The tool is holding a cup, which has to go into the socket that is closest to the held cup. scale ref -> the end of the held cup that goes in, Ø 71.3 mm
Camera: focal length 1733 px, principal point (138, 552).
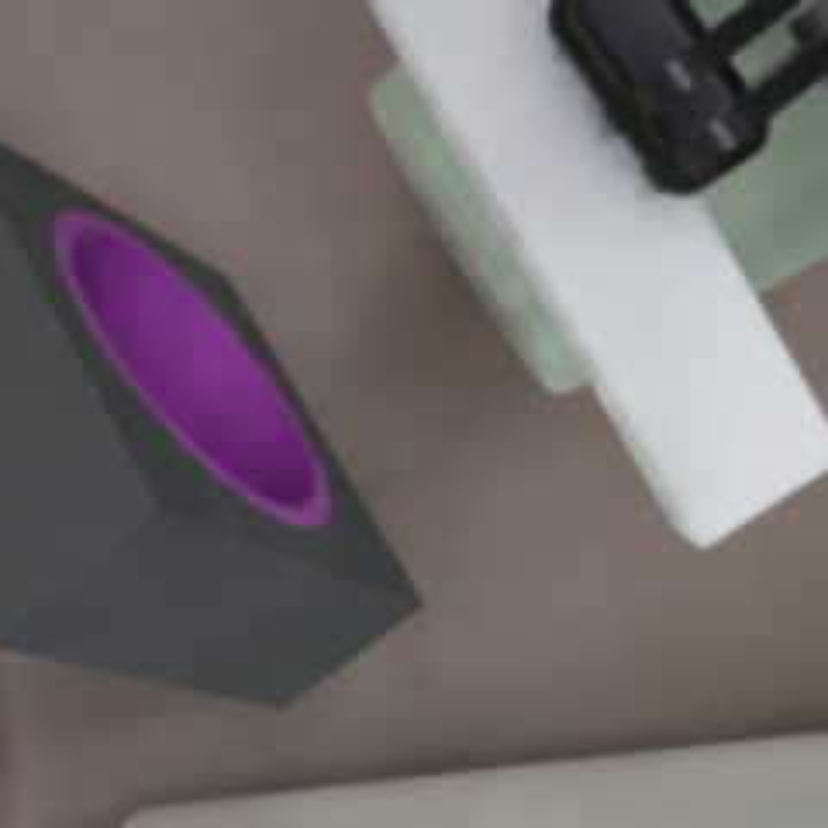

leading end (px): (458, 246)
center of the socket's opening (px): (196, 366)
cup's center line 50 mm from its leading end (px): (700, 93)
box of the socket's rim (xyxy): [70, 228, 314, 508]
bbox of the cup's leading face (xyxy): [364, 91, 552, 397]
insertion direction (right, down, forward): [-0.72, 0.59, 0.37]
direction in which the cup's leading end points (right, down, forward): [-0.84, 0.52, 0.17]
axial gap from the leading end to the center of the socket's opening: 57.1 mm
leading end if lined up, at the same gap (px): (414, 178)
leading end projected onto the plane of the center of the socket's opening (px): (230, 436)

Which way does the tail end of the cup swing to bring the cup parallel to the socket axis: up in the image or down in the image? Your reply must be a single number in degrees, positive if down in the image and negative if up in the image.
-8

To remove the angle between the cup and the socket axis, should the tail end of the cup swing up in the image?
yes

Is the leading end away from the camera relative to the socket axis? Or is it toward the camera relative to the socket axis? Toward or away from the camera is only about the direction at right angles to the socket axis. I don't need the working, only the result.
toward

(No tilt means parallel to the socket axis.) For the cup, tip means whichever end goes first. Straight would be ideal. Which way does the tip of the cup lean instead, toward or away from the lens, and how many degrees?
Toward the lens, 12°

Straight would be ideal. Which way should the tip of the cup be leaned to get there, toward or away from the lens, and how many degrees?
Away from the lens, 12°
